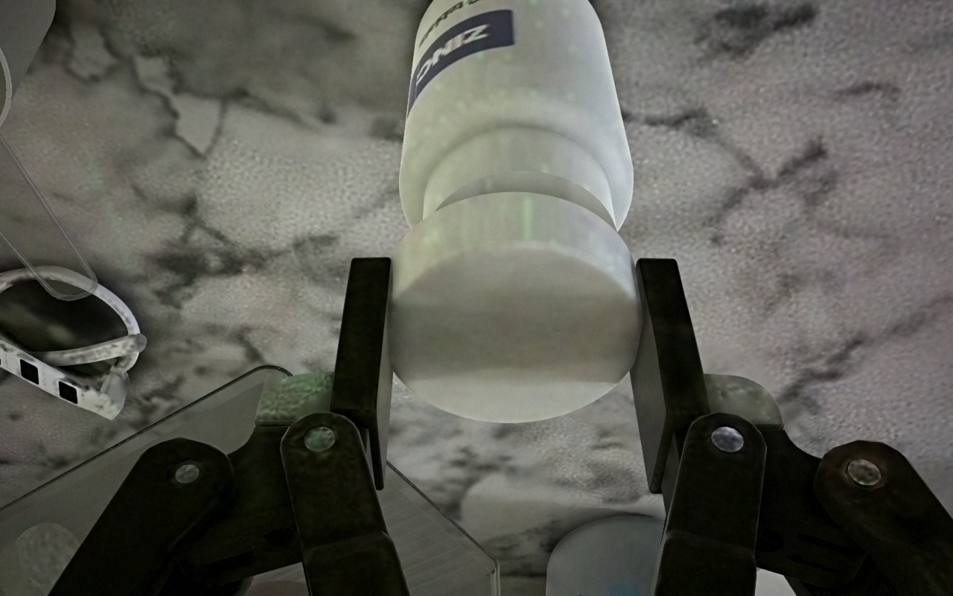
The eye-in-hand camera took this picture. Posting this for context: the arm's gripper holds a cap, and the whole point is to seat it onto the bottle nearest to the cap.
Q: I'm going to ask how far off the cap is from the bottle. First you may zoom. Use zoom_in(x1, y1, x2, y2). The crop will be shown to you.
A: zoom_in(310, 0, 790, 480)
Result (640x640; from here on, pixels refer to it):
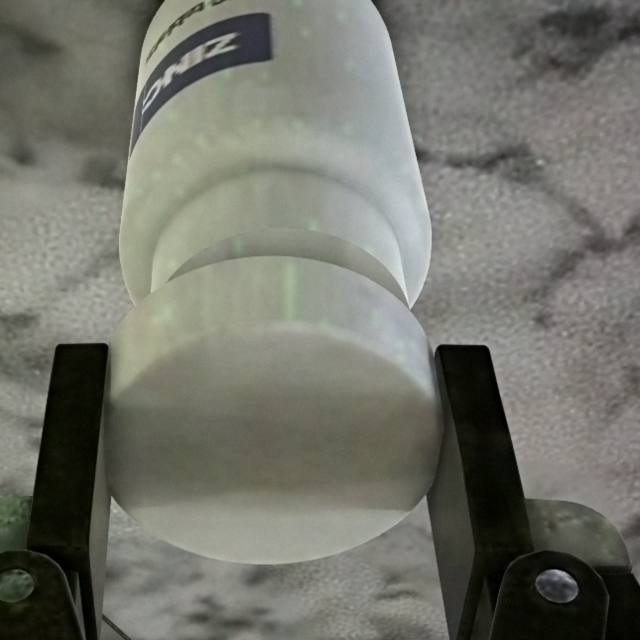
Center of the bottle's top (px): [280, 340]
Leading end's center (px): [267, 387]
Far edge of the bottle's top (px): [284, 440]
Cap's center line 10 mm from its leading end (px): [269, 438]
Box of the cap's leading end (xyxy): [100, 254, 434, 499]
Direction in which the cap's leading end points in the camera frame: [-0.01, -0.69, 0.72]
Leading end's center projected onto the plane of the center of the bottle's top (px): [264, 310]
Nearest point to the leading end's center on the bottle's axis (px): [284, 418]
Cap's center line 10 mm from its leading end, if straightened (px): [269, 434]
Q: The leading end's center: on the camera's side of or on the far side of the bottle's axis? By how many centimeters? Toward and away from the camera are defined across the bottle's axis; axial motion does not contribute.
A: Camera's side, 0.6 cm
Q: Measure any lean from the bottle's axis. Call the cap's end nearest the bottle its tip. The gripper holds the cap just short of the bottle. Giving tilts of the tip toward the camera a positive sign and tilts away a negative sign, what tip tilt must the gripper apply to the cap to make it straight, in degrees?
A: -4.3°
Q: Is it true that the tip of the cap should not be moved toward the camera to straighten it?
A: Yes
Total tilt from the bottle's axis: 4.3°
